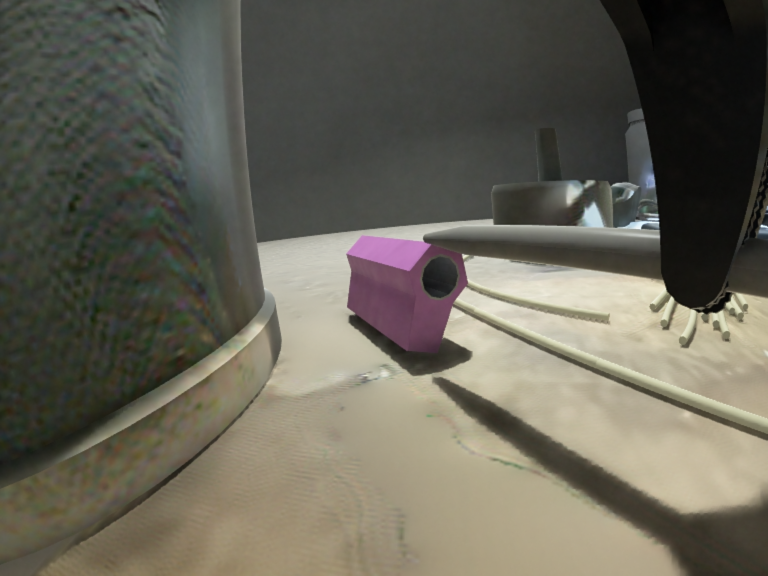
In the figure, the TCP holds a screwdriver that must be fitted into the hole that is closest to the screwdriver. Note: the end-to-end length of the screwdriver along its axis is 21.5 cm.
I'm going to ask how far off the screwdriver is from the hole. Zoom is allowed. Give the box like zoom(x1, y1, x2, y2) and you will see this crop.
zoom(320, 170, 550, 400)
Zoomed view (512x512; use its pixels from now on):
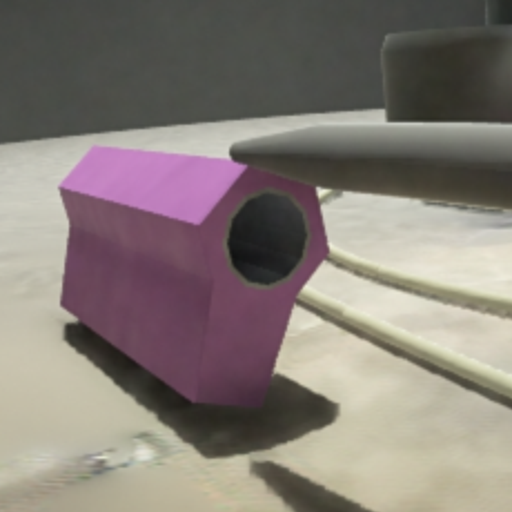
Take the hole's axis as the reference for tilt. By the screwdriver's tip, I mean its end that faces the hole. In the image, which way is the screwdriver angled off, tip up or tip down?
Tip down
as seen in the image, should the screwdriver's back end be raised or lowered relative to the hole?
it should be lowered.
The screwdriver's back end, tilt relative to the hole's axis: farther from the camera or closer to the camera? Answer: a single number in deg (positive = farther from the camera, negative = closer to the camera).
+1
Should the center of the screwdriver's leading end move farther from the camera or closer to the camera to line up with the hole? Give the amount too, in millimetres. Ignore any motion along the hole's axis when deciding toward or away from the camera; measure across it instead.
farther, 6 mm
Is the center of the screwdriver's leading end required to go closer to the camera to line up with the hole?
no
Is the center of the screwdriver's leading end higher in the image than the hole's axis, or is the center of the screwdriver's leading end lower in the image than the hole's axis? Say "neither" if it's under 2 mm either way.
higher
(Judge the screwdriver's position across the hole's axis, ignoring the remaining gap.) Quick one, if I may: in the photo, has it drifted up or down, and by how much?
Up, 9 mm
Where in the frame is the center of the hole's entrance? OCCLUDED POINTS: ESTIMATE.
(268, 239)
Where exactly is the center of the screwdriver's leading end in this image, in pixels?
(238, 152)
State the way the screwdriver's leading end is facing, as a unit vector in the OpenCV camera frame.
[-0.42, -0.14, 0.90]
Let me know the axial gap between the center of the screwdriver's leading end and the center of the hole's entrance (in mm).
1 mm
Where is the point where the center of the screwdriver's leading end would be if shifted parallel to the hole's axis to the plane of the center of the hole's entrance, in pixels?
(234, 151)
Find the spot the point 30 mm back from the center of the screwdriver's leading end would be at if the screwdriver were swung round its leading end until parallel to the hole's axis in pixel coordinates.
(438, 173)
